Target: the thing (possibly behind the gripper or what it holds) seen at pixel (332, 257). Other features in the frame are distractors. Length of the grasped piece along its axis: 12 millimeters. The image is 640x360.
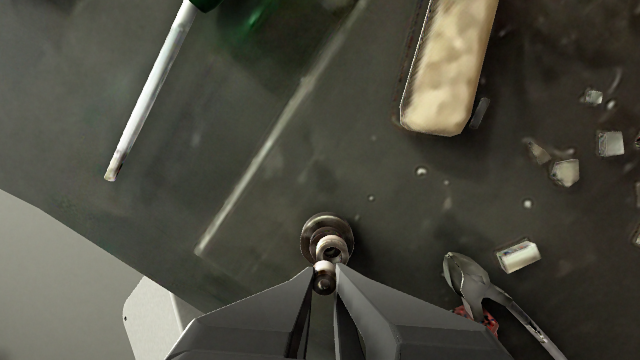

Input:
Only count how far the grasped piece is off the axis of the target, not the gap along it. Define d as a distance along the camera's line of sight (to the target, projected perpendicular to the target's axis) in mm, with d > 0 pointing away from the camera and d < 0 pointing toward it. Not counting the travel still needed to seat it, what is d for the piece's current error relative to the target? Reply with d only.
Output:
5

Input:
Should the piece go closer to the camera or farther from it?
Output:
Closer
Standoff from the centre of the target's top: 4 mm
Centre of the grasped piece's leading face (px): (324, 270)

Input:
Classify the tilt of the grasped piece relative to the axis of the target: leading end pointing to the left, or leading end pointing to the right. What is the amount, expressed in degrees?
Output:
0.0°

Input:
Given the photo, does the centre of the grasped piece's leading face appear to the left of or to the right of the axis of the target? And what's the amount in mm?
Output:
4 mm left
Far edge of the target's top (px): (332, 272)
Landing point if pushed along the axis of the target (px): (324, 266)
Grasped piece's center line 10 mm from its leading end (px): (324, 283)
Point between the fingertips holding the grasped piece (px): (323, 277)
